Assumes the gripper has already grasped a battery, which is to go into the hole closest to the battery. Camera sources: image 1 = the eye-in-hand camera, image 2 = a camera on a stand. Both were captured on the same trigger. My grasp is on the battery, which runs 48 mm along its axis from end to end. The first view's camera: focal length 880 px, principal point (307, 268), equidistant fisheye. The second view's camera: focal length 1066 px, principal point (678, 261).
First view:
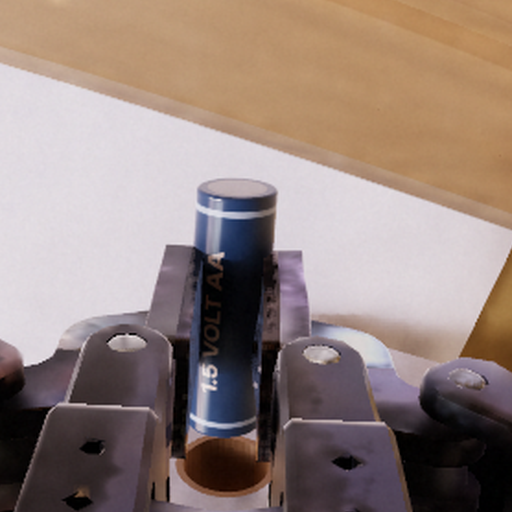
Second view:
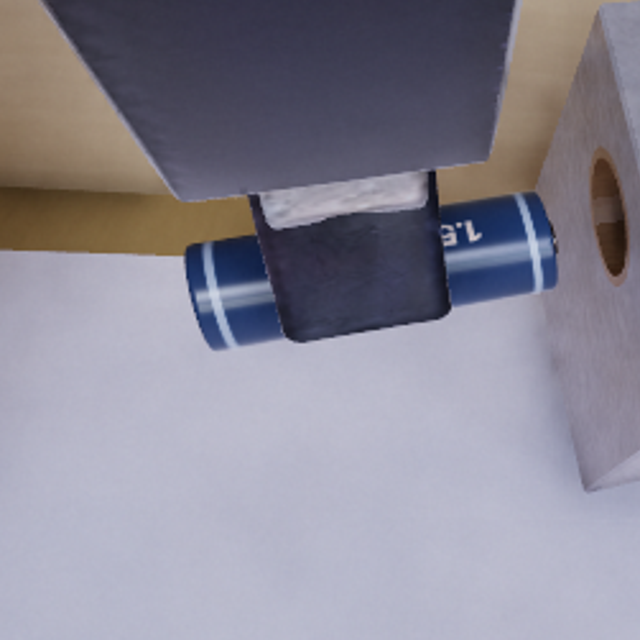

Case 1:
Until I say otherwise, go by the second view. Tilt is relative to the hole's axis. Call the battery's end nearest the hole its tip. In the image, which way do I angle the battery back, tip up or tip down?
Tip down

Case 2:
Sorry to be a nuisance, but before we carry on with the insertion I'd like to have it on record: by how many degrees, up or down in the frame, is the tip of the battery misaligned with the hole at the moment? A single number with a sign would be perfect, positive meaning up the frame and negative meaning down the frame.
+2°

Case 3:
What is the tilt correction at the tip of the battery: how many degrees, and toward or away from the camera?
4° away from the camera

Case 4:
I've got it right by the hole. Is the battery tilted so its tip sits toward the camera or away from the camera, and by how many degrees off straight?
Tip toward the camera, 4°

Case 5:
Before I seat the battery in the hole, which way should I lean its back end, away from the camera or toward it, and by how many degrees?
Toward the camera, by 4 degrees.

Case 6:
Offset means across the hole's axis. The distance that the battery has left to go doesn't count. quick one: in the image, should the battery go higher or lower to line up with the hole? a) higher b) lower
a

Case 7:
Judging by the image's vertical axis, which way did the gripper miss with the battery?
Down

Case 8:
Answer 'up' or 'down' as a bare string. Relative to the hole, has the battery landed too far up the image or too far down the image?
down
